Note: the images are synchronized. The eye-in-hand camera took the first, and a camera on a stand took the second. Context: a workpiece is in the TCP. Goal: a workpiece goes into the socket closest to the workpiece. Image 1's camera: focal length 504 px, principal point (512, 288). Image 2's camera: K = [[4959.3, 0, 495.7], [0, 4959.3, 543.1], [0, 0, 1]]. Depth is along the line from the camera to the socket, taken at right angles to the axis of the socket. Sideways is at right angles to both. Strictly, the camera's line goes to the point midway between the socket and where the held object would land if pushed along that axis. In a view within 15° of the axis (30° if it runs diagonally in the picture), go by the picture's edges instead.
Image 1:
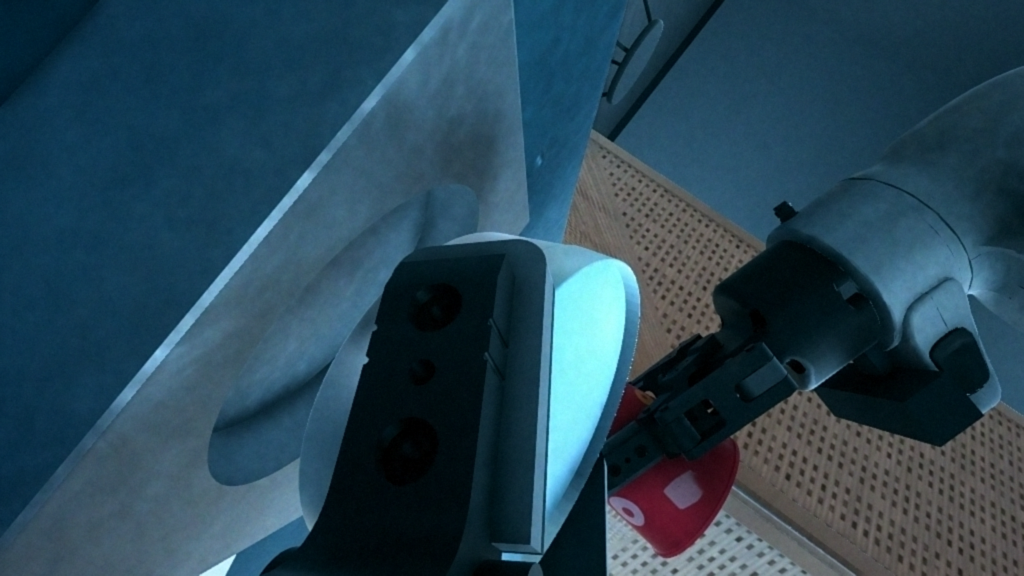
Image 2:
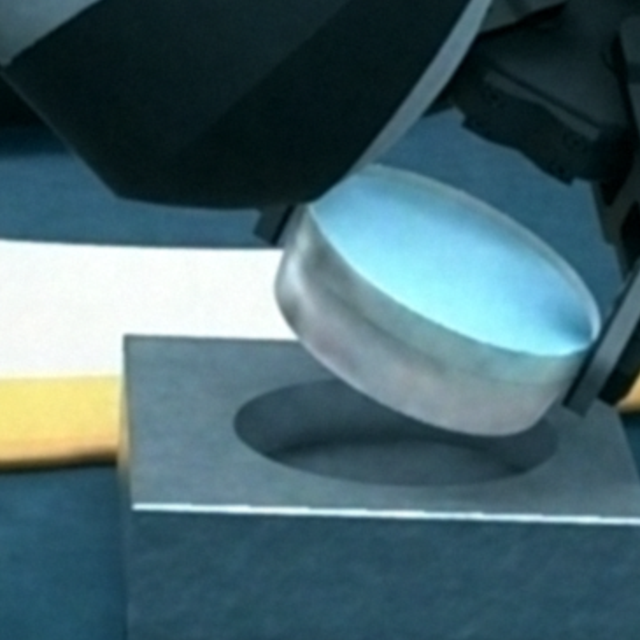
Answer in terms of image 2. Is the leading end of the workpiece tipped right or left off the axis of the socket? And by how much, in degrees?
23° left
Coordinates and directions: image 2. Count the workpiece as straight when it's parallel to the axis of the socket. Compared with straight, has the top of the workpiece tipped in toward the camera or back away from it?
It has tipped 8 degrees in toward the camera.
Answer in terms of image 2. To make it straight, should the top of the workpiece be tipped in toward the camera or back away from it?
It should be tipped 8 degrees back away from the camera.
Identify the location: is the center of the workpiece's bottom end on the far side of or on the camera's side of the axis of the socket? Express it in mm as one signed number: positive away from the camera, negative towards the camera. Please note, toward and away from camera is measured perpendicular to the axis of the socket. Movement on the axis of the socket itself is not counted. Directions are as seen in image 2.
-0.5
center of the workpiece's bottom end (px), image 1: (445, 391)
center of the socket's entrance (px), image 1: (370, 334)
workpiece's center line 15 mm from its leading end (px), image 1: (500, 423)
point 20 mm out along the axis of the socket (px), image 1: (439, 388)
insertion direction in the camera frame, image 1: [-0.80, -0.58, 0.15]
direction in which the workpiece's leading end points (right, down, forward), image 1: [-0.81, -0.34, 0.48]
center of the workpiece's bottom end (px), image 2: (407, 347)
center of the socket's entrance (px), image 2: (396, 430)
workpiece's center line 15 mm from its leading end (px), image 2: (434, 297)
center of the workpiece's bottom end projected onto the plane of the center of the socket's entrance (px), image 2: (402, 431)
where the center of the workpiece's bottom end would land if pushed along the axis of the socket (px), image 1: (370, 331)
